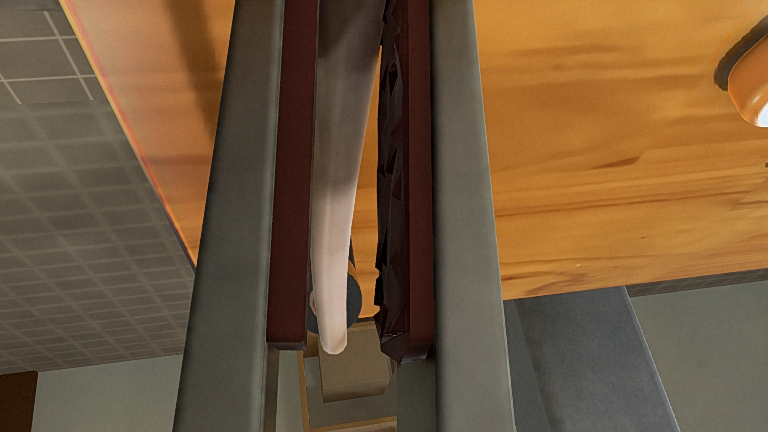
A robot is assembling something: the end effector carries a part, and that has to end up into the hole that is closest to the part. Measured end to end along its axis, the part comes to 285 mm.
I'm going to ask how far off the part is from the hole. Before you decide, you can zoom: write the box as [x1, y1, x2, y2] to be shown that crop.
[250, 242, 440, 432]
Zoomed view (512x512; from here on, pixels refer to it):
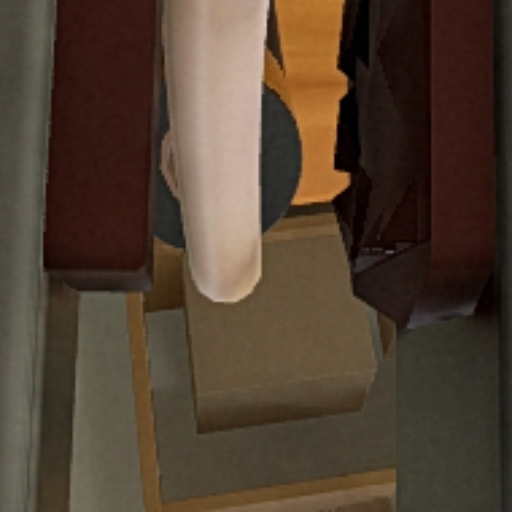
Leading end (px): (226, 267)
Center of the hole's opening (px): (208, 159)
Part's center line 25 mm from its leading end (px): (222, 207)
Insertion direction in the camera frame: [-0.08, -0.04, 1.00]
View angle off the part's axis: 15°
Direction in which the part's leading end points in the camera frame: [-0.06, 0.45, 0.89]
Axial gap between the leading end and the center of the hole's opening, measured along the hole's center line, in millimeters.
Can't tell exactly when looking along the axis: about 5 to 28 mm. A side view would help.
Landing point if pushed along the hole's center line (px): (226, 221)
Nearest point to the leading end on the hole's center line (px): (205, 197)
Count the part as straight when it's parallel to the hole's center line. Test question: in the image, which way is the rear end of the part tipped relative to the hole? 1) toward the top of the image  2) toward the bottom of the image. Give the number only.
1
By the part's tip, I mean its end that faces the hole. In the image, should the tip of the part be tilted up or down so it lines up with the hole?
up
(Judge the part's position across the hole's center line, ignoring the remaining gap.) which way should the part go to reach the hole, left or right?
left
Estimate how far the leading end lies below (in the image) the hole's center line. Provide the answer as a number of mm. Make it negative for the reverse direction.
9
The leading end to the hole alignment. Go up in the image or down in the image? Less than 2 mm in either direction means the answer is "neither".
Up
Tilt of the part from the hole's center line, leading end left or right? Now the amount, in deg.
1° right
